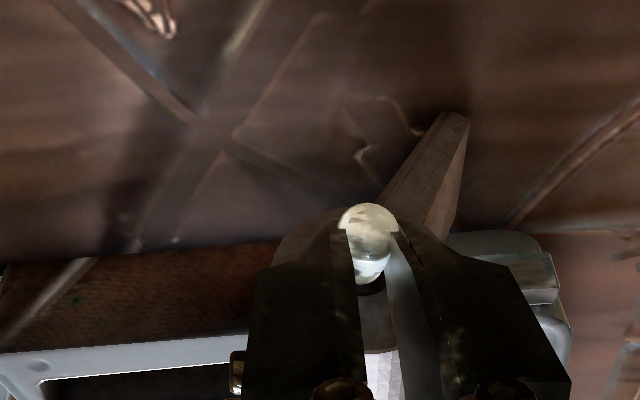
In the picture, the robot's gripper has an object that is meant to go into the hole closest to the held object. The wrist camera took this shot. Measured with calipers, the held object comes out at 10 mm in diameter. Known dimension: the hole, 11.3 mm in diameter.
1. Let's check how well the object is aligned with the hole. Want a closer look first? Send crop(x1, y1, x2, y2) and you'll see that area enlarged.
crop(230, 80, 500, 350)
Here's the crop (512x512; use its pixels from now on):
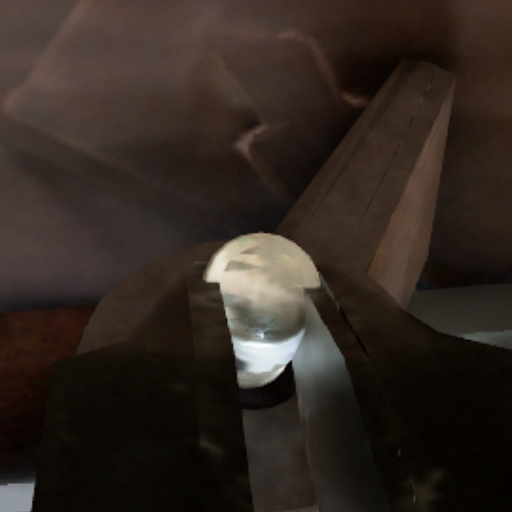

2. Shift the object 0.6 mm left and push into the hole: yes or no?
No. That move goes the wrong way. Tilt the object's tail end 3° left and 28° away from the camera, pivoting on its leading end. Shift the object 0.6 mm right. Then slide it straight in.

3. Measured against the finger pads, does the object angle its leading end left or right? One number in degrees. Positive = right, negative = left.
0
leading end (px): [245, 345]
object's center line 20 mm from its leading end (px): [260, 294]
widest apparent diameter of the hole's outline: 114 px
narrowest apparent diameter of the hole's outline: 88 px
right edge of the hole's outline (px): [308, 366]
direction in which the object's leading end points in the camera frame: [-0.01, 0.29, 0.96]
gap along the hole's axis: 2.9 mm
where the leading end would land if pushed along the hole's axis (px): [244, 364]
